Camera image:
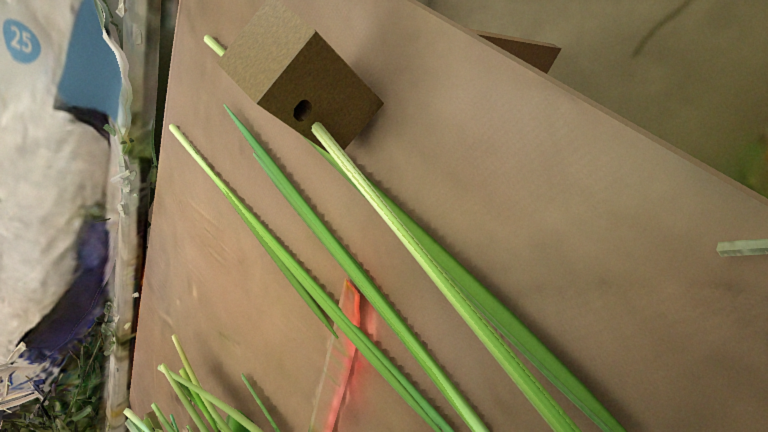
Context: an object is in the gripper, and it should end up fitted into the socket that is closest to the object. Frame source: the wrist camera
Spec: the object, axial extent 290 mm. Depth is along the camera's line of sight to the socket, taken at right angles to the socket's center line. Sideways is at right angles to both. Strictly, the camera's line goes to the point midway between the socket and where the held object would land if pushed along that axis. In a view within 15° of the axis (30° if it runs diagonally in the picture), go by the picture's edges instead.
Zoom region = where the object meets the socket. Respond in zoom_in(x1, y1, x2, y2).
zoom_in(260, 80, 370, 190)
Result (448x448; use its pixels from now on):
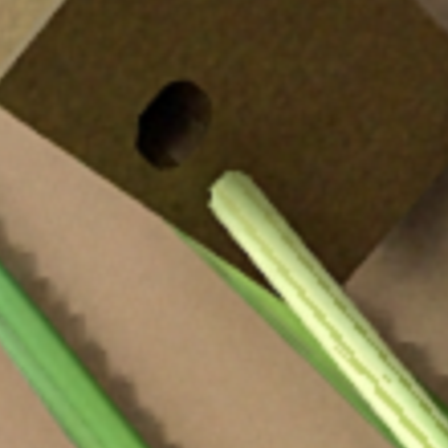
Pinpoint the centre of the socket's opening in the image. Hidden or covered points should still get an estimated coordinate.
[174, 125]
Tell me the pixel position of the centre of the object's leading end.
[227, 189]
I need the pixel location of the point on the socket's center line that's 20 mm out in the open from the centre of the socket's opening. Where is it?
[307, 253]
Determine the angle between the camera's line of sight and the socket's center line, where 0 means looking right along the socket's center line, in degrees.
46
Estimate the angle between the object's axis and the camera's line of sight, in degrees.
38
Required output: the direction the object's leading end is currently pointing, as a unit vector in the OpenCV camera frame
[-0.49, -0.60, 0.63]
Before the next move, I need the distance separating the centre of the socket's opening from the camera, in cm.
17.3 cm
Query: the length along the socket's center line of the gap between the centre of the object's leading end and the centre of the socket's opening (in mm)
1.0
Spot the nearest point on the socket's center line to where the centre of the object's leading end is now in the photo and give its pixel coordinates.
[180, 131]
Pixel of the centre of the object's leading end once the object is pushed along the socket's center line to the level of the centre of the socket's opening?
[220, 183]
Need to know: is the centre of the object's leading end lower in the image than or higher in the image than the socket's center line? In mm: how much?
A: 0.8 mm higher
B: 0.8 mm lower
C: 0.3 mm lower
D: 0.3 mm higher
B
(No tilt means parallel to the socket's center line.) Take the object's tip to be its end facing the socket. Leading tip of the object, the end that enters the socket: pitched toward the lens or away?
Away
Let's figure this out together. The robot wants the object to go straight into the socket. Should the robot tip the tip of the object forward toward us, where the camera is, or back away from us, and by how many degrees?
Forward toward us, 11 degrees.
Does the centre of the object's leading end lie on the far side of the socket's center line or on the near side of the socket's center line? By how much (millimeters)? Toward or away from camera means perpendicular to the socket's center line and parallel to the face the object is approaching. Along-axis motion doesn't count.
9.1 mm to the far side
